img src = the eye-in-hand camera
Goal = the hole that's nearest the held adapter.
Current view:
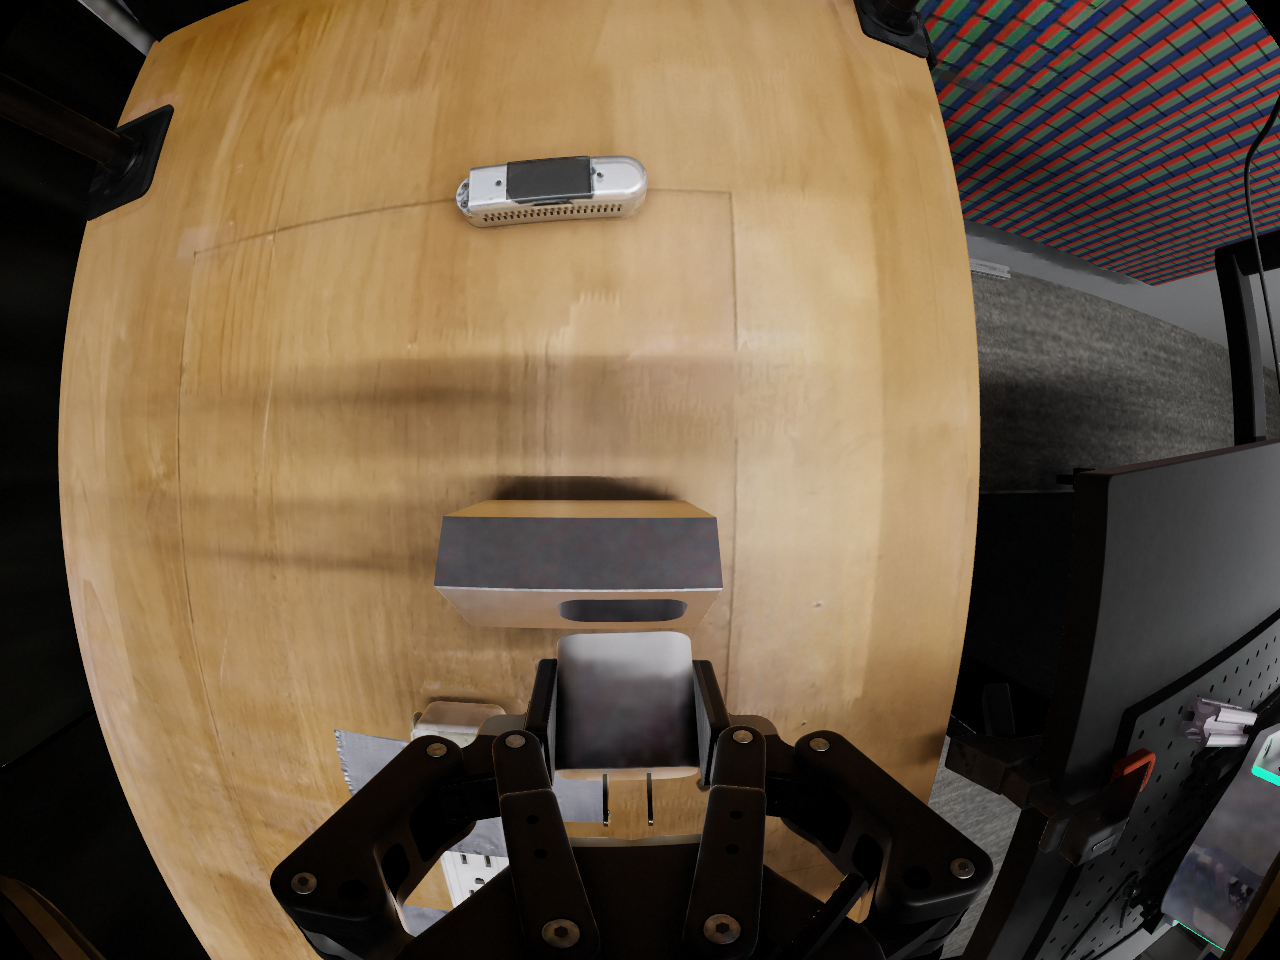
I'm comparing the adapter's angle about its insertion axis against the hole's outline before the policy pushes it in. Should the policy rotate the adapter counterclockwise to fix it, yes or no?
No.
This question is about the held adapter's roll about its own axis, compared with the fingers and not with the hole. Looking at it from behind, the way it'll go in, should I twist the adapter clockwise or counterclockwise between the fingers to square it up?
clockwise
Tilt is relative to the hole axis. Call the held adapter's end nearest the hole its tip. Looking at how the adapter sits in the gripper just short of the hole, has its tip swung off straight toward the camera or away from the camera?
Its tip has swung 9.8° away from the camera.
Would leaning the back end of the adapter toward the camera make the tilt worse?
Yes
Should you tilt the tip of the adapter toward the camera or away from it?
toward
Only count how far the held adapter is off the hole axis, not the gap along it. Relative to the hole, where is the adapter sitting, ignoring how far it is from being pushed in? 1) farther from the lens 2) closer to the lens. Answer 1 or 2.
2
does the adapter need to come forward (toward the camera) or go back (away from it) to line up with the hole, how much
back, 6.5 mm
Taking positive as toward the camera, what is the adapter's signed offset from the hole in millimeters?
+6.5 mm
